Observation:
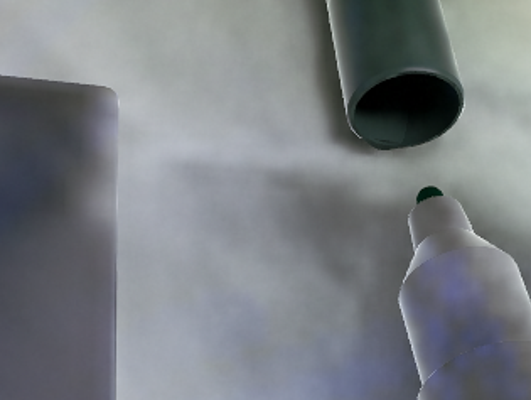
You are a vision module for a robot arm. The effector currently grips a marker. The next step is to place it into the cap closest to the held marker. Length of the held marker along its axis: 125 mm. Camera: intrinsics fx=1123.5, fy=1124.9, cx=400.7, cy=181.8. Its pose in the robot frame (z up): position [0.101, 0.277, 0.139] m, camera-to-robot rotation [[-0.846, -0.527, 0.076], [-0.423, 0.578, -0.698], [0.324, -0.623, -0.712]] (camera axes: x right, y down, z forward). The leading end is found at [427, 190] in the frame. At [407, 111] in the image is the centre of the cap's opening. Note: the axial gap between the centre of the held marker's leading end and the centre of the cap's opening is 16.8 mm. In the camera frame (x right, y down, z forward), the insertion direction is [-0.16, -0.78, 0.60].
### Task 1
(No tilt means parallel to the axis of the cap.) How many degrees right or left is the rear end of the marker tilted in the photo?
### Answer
4° right.
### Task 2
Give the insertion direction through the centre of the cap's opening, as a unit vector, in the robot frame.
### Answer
[0.59, -0.80, 0.01]
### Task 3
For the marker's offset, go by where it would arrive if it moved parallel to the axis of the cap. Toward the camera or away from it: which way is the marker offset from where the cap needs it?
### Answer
Toward
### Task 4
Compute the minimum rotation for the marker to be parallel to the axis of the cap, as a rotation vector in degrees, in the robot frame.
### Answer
[-4, -3, -2]
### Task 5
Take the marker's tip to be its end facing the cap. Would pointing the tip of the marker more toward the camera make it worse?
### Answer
No
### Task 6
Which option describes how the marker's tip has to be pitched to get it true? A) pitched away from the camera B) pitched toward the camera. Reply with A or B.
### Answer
B
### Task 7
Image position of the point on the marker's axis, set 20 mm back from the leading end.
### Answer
[467, 313]
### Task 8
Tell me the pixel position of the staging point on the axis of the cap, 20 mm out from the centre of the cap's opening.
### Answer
[432, 224]
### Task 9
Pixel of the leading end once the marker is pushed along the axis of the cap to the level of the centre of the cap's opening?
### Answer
[406, 95]
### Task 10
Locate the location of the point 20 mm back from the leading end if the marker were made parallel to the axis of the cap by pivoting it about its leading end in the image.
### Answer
[456, 322]
